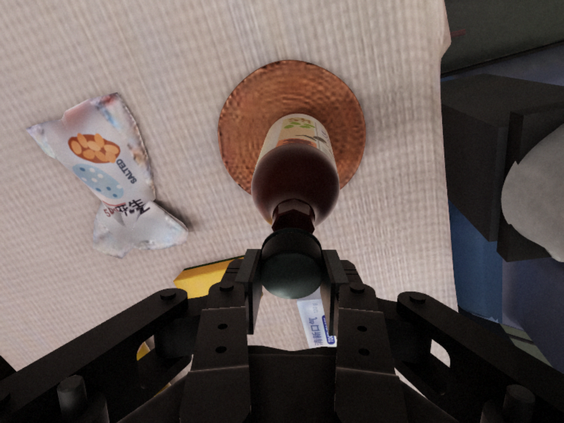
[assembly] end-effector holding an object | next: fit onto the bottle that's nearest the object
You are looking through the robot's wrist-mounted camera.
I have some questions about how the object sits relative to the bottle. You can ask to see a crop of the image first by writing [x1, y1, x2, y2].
[250, 190, 360, 300]
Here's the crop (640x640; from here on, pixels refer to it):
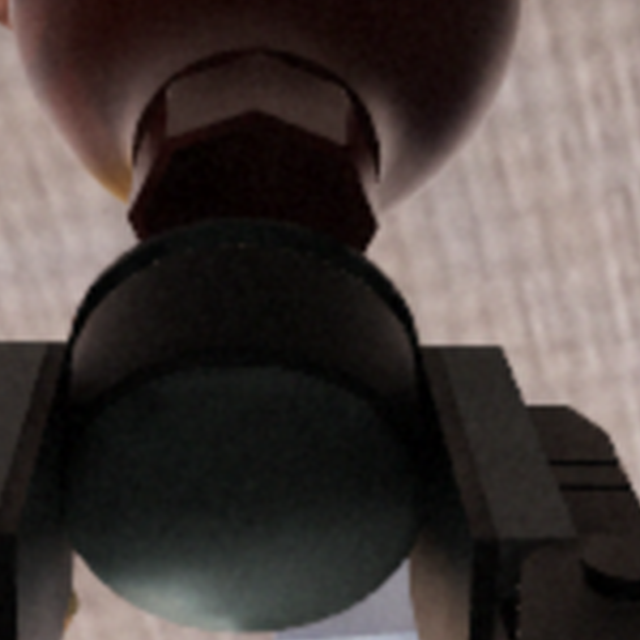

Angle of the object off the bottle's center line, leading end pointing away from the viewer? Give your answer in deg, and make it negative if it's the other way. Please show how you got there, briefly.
If it were straight, the object would be seen about 34° from end-on
It's seen about 39° from end-on
Its back end leans 39 - 34 = 5° away from the viewer, so its leading end points toward the viewer
So: -5

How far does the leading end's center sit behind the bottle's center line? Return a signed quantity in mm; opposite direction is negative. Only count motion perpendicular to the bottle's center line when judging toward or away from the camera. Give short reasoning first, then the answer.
Leading end at (243, 362), bottle at (252, 221)
Gap along the axis ≈ 23.5 mm
Pushed straight on, it lands at (250, 223)
Its miss has a component of 2.1 px away from the viewer
Scale that way ≈ 9.15 px/mm
Offset = 2.1 / 9.15 = 0.2 mm
So: 0.2

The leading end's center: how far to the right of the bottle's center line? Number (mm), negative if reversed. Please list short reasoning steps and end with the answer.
Leading end at (243, 362), bottle at (252, 221)
Gap along the axis ≈ 23.5 mm
Pushed straight on, it lands at (250, 223)
Its miss has a component of 1.2 px to the left
Scale that way ≈ 10.54 px/mm
Offset = 1.2 / 10.54 = 0.1 mm
So: -0.1

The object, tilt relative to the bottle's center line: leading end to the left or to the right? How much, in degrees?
1 deg left
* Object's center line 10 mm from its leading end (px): (242, 441)
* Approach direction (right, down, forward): [0.06, -0.45, 0.89]
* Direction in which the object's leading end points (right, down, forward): [0.03, -0.53, 0.85]
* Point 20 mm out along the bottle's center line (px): (246, 337)
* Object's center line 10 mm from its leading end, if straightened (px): (239, 432)
